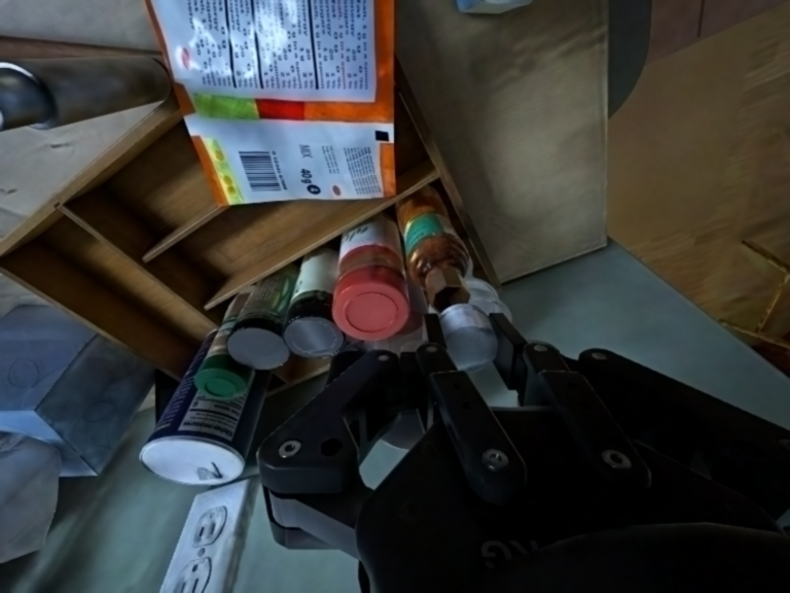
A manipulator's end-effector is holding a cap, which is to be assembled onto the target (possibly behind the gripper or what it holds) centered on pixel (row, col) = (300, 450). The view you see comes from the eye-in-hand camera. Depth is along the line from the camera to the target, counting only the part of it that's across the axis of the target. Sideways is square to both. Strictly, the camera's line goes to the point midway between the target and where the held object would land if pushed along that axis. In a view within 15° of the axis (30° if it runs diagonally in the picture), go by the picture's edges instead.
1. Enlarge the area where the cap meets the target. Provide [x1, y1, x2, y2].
[410, 250, 550, 390]
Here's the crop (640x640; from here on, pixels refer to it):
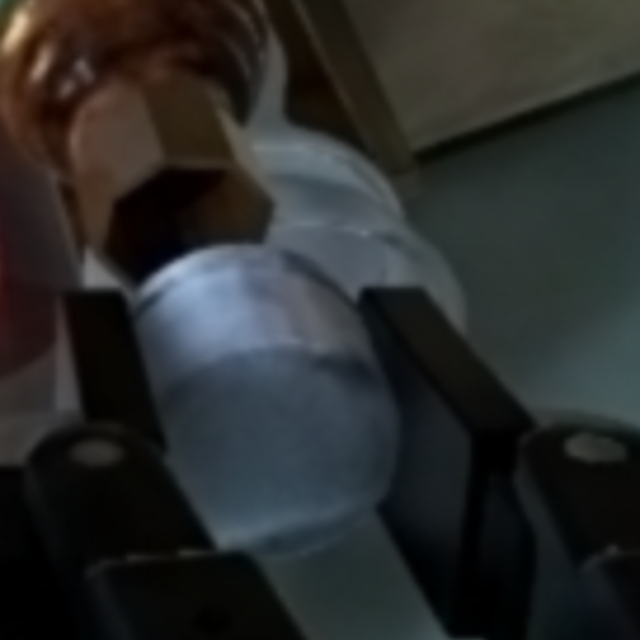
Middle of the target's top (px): [182, 229]
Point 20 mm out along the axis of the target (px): [217, 332]
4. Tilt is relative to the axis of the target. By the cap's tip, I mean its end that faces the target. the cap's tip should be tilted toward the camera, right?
yes
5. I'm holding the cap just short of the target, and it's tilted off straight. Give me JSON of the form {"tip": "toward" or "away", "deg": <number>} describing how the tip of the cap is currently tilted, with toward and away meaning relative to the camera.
{"tip": "away", "deg": 12}
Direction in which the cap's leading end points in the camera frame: [0.01, -0.43, 0.90]
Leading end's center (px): [234, 357]
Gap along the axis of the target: 26 mm
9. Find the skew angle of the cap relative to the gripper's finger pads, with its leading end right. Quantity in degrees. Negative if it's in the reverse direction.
0
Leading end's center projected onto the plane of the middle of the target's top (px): [187, 217]
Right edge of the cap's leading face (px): [361, 318]
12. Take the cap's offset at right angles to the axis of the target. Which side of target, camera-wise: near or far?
Near.
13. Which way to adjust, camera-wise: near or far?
Far.
